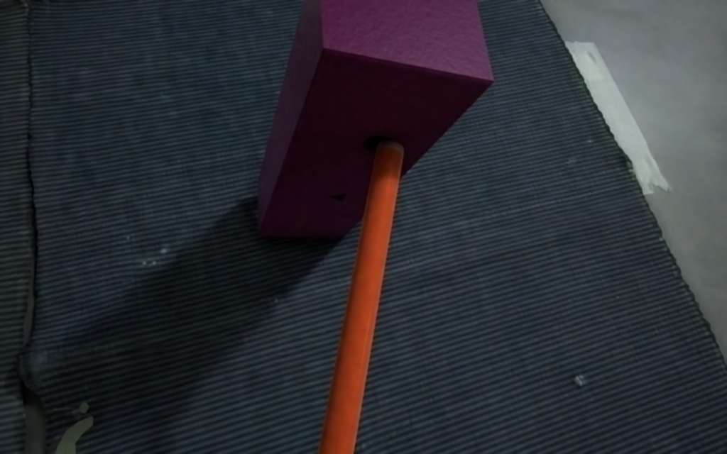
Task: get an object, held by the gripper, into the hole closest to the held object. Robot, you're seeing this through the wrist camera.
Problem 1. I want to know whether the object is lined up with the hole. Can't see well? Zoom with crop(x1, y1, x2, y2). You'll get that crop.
crop(340, 110, 450, 220)
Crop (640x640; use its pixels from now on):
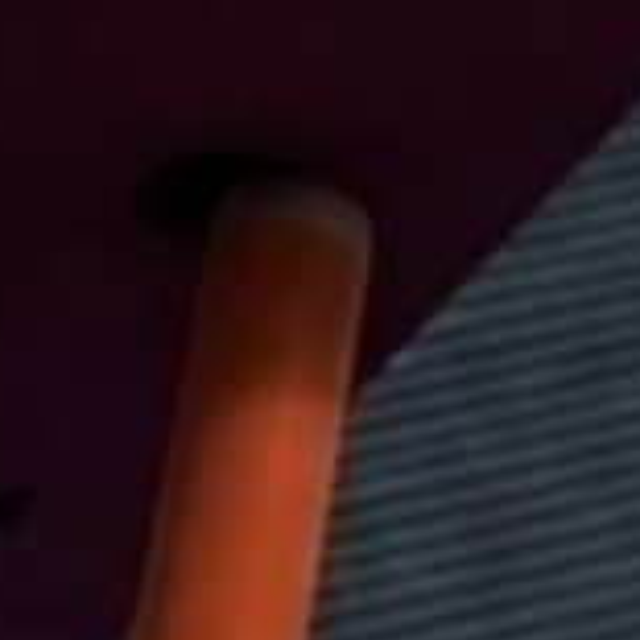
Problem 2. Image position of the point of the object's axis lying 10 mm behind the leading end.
(264, 387)
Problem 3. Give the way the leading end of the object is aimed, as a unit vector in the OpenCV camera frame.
[0.18, -0.93, 0.33]
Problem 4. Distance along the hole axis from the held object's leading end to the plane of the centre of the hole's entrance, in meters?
0.0027 m
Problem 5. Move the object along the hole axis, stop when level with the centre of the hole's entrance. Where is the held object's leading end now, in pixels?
(289, 174)
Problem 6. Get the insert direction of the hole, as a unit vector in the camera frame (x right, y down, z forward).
[-0.08, -0.94, 0.32]
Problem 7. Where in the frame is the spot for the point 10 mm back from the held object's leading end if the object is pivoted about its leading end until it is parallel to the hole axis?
(314, 390)
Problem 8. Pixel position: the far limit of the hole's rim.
(225, 239)
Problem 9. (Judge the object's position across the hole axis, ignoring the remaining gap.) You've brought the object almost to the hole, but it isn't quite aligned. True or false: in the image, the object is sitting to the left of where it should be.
False
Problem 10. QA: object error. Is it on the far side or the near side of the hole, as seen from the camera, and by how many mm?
Near side, 1.4 mm
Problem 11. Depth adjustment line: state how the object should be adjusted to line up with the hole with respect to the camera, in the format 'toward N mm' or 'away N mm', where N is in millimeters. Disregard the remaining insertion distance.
away 1.4 mm
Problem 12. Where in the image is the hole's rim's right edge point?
(308, 185)
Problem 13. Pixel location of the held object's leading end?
(294, 219)
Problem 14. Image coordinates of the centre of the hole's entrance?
(219, 196)
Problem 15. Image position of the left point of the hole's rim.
(131, 207)
